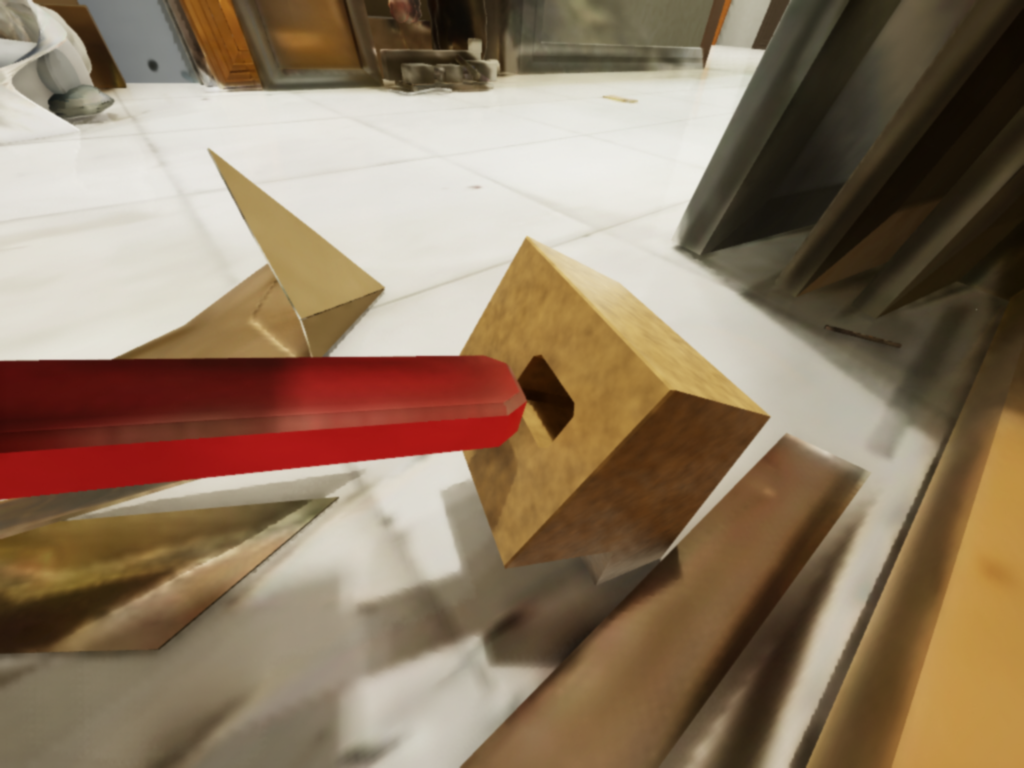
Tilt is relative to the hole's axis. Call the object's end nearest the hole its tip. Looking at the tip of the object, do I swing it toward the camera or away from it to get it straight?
Away
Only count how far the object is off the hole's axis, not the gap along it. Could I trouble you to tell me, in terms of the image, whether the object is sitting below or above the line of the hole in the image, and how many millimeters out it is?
Below, 0.8 mm
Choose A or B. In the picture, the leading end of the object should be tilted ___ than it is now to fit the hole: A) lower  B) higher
A
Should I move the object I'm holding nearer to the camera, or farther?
I should move it nearer.
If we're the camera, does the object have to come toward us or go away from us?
toward us
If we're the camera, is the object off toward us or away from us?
away from us
